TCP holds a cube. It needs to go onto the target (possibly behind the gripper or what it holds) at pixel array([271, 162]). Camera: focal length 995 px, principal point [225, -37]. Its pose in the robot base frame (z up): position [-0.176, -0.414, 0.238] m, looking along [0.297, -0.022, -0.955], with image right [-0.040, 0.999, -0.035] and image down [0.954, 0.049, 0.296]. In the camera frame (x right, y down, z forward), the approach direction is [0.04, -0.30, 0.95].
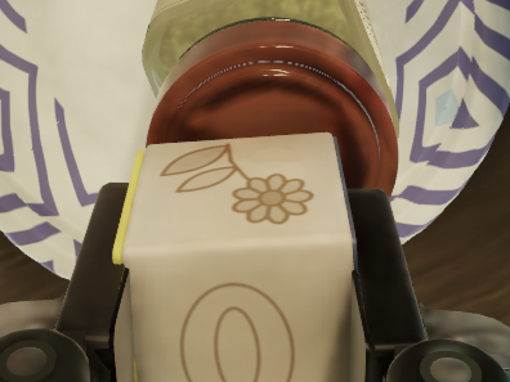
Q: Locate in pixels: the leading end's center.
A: [244, 226]
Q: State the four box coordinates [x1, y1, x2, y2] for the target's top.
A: [144, 44, 399, 271]
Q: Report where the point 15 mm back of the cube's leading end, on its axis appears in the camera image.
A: [243, 282]
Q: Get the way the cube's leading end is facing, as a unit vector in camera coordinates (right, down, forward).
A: [0.02, -0.26, 0.97]
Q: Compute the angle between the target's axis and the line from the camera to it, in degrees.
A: 28
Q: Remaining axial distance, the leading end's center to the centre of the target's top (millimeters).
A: 21 mm
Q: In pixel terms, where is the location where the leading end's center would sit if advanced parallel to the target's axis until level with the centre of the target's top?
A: [246, 161]
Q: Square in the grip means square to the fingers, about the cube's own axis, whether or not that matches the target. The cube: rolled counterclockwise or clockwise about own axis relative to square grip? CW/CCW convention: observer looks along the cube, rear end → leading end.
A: counterclockwise
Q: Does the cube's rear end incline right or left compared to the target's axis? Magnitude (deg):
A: 1 degree right
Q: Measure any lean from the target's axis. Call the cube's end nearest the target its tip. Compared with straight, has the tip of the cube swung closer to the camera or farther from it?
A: farther
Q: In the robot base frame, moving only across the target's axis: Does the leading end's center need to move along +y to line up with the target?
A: yes
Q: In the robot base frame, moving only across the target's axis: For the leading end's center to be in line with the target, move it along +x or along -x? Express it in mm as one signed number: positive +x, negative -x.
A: 0
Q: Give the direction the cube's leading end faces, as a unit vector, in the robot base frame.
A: [0.04, -0.01, -1.00]
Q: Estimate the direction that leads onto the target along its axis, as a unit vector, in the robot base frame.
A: [0.00, 0.00, -1.00]
